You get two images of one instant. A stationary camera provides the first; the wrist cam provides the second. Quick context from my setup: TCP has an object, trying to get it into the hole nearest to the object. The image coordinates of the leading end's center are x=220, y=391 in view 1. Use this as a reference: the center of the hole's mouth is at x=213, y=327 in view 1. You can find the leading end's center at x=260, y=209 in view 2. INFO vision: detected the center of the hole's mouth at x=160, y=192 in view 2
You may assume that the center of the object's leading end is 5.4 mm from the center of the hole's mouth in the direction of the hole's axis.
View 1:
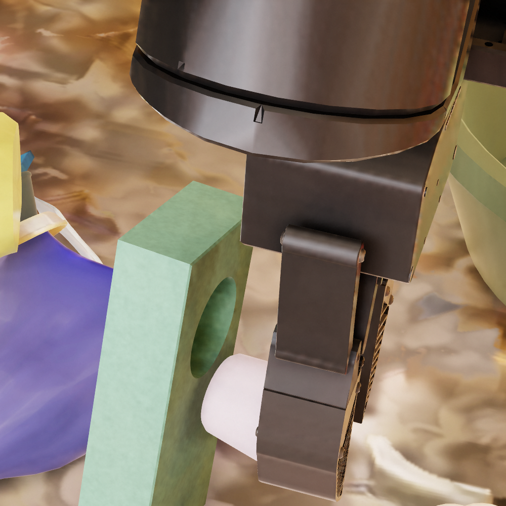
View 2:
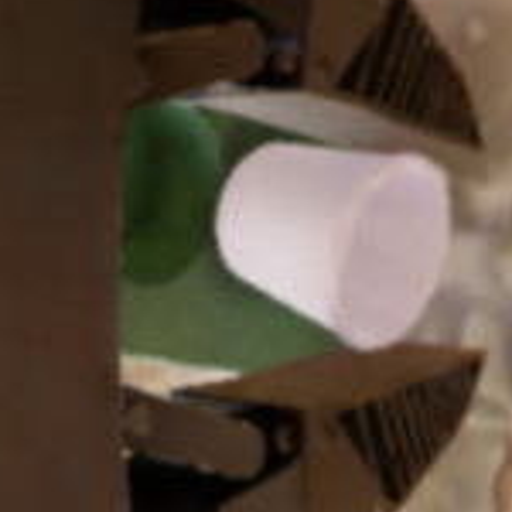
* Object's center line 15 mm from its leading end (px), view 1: x=256, y=406
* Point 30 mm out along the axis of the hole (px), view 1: x=292, y=355
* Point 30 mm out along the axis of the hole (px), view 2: x=269, y=217
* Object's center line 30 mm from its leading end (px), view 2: x=366, y=245
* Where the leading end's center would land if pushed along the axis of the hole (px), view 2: x=242, y=205
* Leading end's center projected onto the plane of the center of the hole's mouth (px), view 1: x=206, y=386
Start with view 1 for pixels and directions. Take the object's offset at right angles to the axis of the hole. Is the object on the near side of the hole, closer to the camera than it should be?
No
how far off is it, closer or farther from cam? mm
farther, 16.5 mm
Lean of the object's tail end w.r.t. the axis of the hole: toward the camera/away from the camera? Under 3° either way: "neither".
Toward
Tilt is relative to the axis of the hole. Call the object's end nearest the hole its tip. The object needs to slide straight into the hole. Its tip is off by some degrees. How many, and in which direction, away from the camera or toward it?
4 degrees, away from the camera.
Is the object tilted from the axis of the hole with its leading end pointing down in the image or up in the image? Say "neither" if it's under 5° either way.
neither
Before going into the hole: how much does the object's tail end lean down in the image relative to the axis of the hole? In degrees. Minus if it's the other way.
3
